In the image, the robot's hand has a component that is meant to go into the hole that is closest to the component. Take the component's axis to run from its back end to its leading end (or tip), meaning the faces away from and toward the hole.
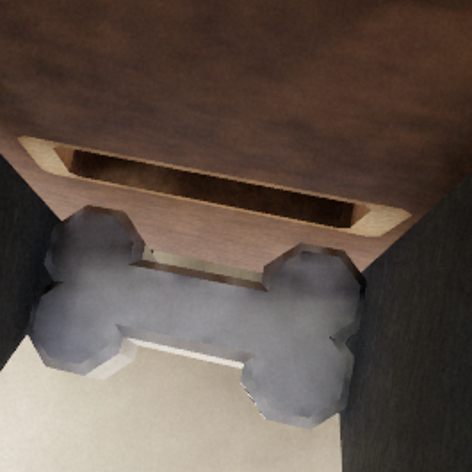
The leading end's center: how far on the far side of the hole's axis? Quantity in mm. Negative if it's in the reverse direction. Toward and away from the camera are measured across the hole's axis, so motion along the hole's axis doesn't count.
-0.8

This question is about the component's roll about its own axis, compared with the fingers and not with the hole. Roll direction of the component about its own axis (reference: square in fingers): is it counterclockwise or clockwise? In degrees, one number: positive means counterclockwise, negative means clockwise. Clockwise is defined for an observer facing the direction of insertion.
2

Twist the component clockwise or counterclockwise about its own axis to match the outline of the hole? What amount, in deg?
clockwise, 6°

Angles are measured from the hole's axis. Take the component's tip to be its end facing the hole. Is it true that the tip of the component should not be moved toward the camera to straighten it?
No

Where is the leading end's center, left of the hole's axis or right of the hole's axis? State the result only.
right
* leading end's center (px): (212, 237)
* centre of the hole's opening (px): (207, 189)
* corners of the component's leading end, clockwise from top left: (70, 199), (362, 250), (346, 273), (95, 227)
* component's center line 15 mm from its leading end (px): (181, 376)
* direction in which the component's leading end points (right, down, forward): [0.23, -0.96, 0.16]
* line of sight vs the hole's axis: 75°
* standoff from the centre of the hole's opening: 5.2 mm
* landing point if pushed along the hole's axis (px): (222, 190)
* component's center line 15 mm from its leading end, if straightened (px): (182, 376)
